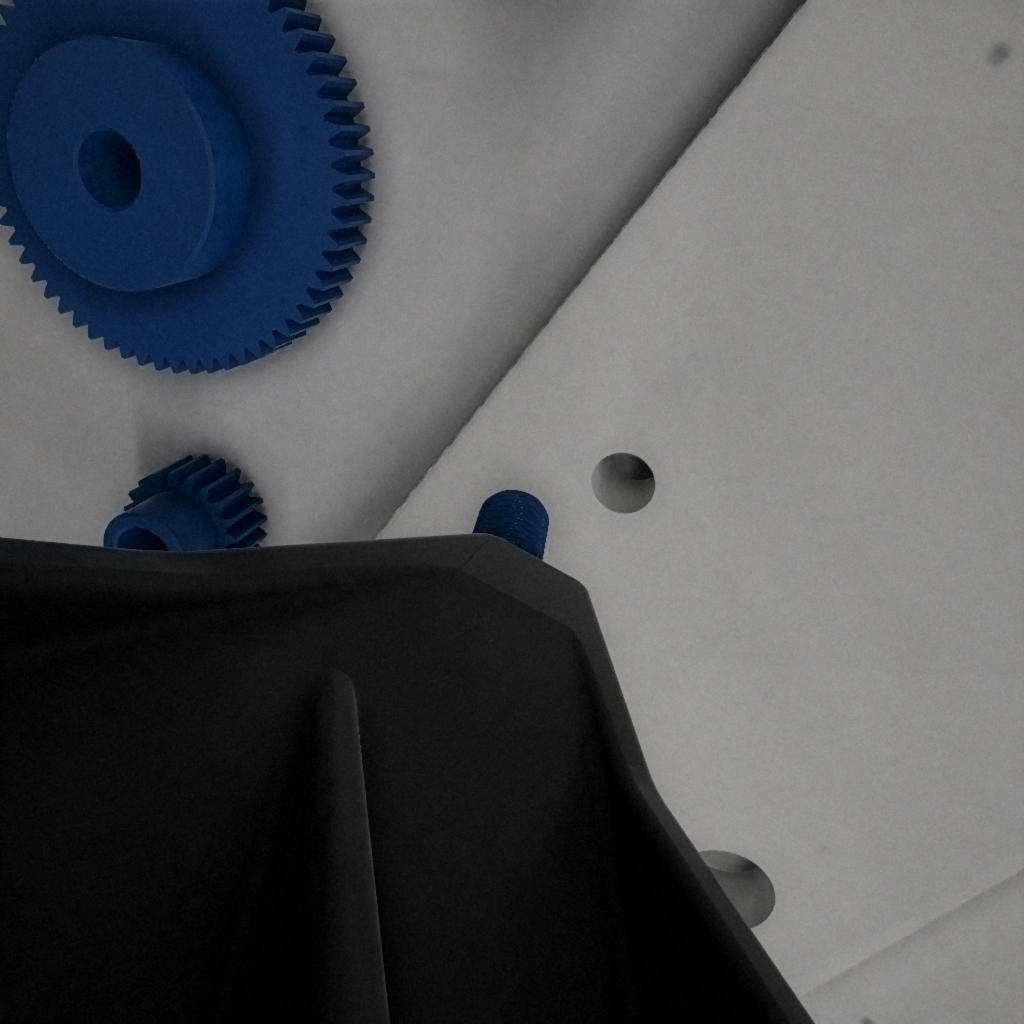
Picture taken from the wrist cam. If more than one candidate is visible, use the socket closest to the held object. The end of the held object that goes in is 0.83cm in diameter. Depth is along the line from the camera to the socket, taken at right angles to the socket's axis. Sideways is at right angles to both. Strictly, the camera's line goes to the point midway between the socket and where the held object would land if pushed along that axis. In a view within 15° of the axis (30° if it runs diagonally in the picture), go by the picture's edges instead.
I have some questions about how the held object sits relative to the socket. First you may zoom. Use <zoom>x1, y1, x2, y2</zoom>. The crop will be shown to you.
<zoom>420, 350, 710, 640</zoom>
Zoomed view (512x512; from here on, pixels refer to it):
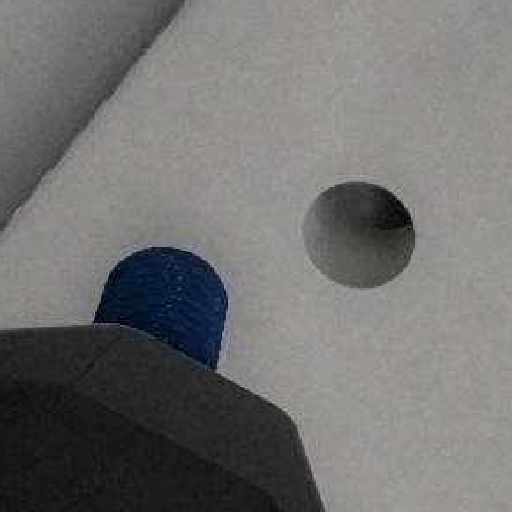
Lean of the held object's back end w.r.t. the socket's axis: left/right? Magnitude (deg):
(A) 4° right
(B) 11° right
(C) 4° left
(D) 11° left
B
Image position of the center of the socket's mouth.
(357, 236)
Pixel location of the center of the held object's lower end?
(165, 299)
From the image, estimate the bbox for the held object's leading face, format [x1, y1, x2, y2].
[104, 243, 228, 353]
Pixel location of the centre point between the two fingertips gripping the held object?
(111, 469)
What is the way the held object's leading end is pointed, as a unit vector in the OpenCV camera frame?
[0.13, -0.47, 0.87]
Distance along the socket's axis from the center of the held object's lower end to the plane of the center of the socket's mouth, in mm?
26.9 mm
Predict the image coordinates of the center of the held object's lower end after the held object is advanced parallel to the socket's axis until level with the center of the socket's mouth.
(257, 175)
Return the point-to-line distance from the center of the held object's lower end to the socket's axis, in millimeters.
9.5 mm
